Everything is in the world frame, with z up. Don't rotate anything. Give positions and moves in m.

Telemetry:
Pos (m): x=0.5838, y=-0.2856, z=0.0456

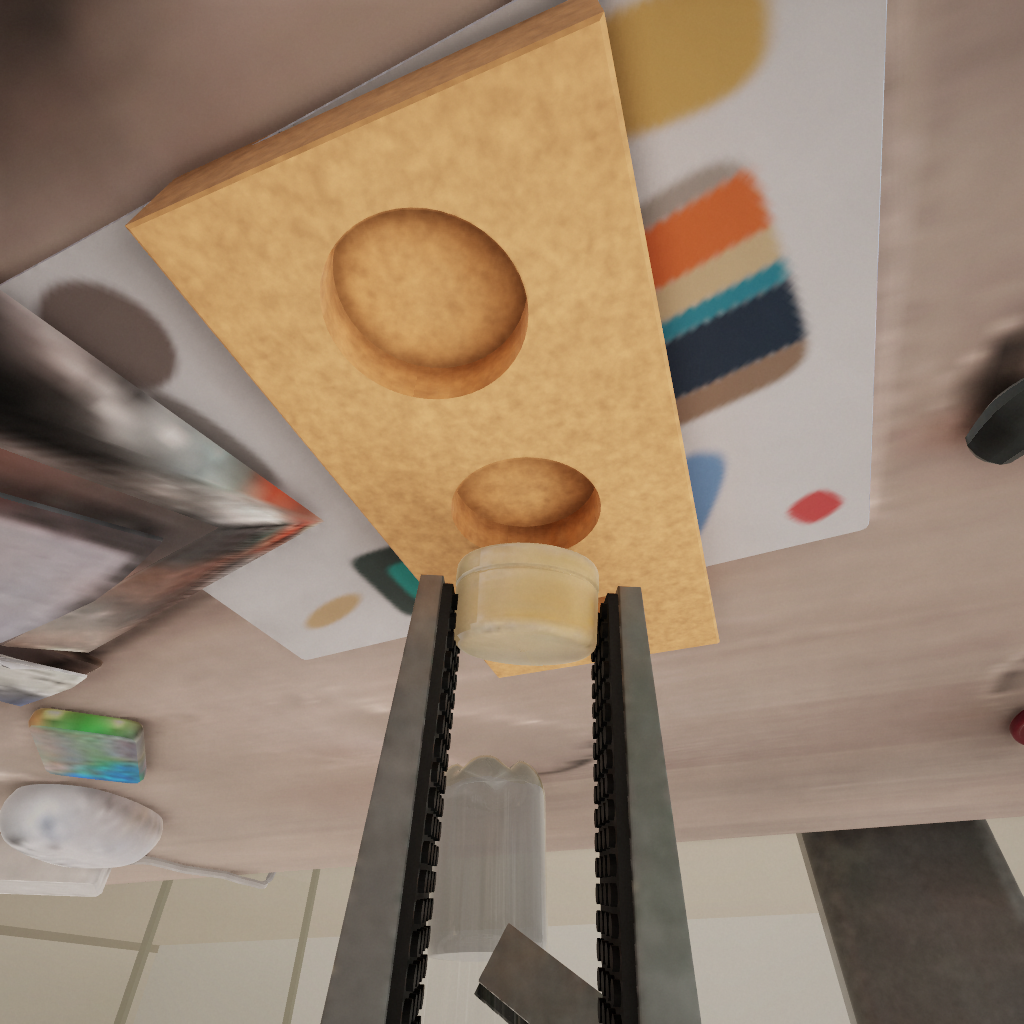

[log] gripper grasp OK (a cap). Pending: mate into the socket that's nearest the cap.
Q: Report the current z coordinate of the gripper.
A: 0.0456 m
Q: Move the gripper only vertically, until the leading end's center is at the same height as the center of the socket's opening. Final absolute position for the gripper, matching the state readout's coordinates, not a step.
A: x=0.5838, y=-0.2856, z=0.0287
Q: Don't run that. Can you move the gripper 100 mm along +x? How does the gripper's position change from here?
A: x=0.1000, y=0.0000, z=0.0000
